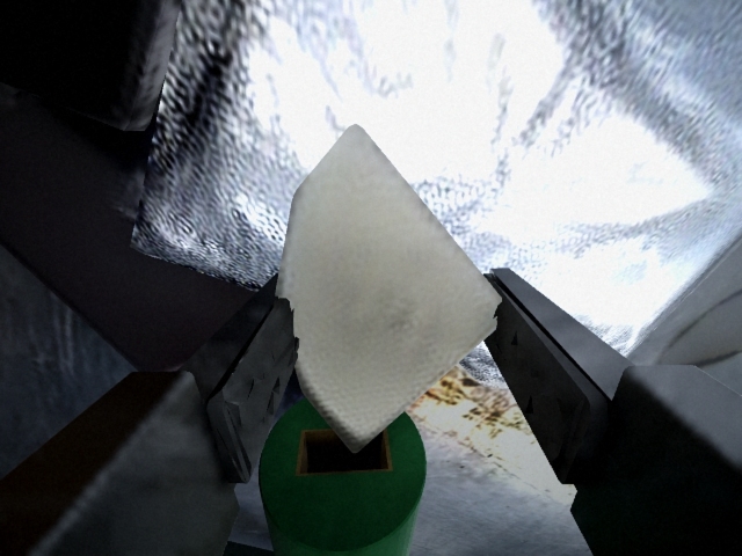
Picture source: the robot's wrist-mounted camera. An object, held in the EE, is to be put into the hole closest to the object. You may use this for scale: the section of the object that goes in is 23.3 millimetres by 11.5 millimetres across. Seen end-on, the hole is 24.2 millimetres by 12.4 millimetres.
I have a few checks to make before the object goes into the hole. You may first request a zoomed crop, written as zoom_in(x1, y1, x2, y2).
zoom_in(190, 126, 620, 556)
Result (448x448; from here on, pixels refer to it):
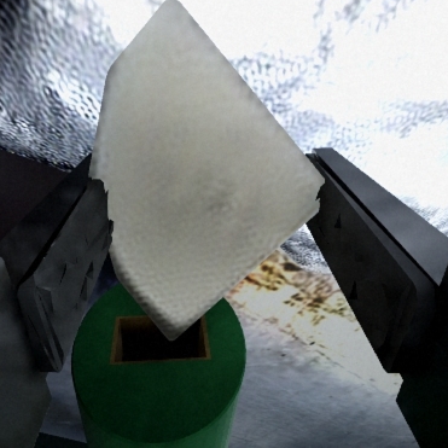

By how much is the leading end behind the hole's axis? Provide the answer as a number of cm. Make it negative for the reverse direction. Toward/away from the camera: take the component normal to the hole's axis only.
0.0

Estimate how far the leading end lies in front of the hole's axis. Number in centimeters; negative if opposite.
0.0

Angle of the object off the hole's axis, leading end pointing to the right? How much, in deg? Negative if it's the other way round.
-1

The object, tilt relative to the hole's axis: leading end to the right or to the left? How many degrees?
left, 1°

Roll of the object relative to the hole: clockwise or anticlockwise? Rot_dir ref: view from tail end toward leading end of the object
clockwise

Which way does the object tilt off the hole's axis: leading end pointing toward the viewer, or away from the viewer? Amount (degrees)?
toward, 4°

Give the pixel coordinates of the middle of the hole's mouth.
(160, 336)

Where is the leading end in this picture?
(173, 321)

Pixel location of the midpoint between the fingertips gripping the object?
(209, 183)

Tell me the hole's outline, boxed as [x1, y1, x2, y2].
[114, 314, 206, 362]

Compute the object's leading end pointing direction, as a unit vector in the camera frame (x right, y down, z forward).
[-0.05, 0.91, 0.40]

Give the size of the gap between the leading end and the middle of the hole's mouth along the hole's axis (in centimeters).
0.7 cm

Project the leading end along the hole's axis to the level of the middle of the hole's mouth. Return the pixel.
(172, 337)

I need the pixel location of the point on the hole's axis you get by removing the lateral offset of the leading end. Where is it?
(160, 319)

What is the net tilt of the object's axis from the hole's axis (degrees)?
4°
